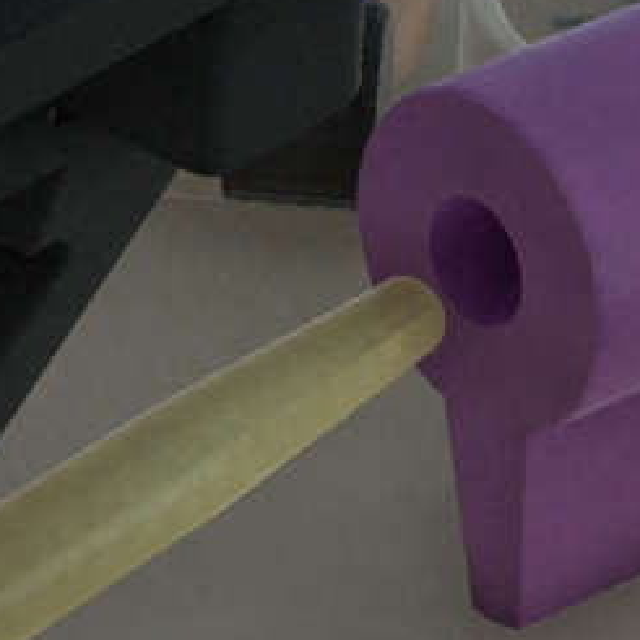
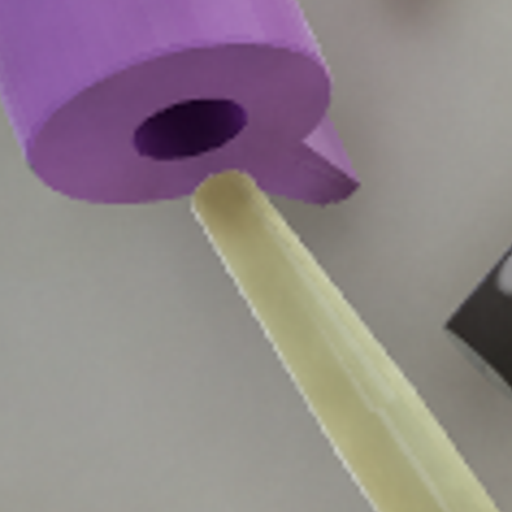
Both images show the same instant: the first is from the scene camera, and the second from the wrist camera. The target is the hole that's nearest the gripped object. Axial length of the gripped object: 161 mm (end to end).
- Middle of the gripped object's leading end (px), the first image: (420, 308)
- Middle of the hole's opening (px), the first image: (475, 262)
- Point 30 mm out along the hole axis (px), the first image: (214, 370)
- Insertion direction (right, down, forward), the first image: [0.75, -0.31, 0.58]
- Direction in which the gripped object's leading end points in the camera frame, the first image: [0.62, -0.41, 0.66]
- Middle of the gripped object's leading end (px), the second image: (216, 185)
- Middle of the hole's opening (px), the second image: (190, 129)
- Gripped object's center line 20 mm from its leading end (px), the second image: (317, 329)
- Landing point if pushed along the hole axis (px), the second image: (197, 142)
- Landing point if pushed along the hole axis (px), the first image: (467, 289)
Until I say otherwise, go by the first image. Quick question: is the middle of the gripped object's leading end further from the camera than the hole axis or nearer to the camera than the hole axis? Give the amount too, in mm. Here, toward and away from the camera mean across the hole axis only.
2.6 mm further
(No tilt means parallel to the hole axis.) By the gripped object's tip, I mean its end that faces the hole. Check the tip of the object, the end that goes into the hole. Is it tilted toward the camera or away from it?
Away from it
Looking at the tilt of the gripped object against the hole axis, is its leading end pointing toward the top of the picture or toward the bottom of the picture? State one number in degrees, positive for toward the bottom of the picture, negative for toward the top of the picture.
-8
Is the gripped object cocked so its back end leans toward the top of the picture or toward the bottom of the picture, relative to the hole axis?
Down
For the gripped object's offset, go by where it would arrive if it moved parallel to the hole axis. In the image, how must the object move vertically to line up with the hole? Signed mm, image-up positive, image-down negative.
+1.9 mm
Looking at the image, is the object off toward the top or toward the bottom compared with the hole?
It's off toward the bottom of the image.
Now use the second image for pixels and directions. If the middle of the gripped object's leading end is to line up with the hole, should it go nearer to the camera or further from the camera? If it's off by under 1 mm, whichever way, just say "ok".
Nearer
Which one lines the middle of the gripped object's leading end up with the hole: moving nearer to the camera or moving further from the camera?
Nearer
